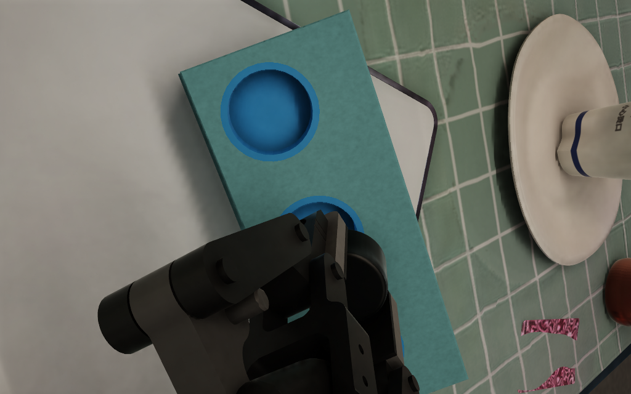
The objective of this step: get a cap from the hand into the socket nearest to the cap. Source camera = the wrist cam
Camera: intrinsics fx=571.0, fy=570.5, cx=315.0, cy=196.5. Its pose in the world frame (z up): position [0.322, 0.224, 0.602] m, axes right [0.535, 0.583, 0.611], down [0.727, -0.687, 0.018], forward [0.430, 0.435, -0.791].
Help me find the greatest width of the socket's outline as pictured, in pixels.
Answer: 80

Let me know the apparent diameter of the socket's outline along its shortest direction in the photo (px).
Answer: 75

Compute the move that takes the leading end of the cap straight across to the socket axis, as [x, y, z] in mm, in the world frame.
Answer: [-3.3, -4.7, -3.9]

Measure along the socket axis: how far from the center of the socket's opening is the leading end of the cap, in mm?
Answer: 30.8 mm

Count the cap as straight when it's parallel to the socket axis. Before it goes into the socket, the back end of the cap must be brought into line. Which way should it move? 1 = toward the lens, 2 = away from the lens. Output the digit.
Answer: 1

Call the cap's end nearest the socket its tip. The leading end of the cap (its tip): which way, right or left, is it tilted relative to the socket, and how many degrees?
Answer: Right, 10.6°

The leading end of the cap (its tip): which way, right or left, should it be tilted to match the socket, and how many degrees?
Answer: Left, 10.6°

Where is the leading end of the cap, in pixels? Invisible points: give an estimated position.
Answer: (344, 265)

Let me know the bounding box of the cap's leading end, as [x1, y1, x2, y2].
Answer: [303, 228, 386, 299]

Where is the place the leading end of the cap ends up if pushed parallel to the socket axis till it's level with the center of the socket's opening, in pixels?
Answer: (334, 238)

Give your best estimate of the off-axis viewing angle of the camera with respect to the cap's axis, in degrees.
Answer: 32.3

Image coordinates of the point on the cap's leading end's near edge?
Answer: (332, 230)

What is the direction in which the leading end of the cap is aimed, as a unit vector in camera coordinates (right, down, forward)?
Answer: [0.05, -0.43, 0.90]

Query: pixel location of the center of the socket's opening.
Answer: (318, 240)

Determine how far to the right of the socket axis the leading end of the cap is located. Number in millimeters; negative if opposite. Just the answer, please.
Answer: +6.8

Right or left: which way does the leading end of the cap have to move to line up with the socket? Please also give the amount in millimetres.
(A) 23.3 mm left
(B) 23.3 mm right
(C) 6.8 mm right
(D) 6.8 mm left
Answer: D

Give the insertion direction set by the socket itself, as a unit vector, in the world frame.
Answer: [0.20, 0.54, -0.82]
